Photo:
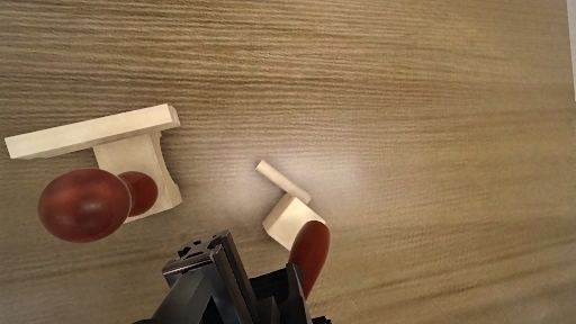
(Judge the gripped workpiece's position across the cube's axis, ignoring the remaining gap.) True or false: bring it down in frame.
True

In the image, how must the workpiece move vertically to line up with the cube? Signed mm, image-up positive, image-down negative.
-1.4 mm

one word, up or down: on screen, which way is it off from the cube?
up

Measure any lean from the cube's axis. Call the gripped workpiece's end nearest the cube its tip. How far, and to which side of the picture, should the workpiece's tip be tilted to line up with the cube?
30° to the left

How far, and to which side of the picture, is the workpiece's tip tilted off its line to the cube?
30° to the right

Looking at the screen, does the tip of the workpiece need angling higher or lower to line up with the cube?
Lower

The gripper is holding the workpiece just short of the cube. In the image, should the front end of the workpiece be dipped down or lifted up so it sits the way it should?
down

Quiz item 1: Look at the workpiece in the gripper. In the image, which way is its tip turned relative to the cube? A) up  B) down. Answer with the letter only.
A

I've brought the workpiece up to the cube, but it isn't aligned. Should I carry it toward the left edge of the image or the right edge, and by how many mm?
The left edge, 5.4 mm

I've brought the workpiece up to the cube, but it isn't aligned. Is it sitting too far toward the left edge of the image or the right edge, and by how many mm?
The right edge, 5.4 mm

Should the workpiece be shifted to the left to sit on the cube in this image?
Yes
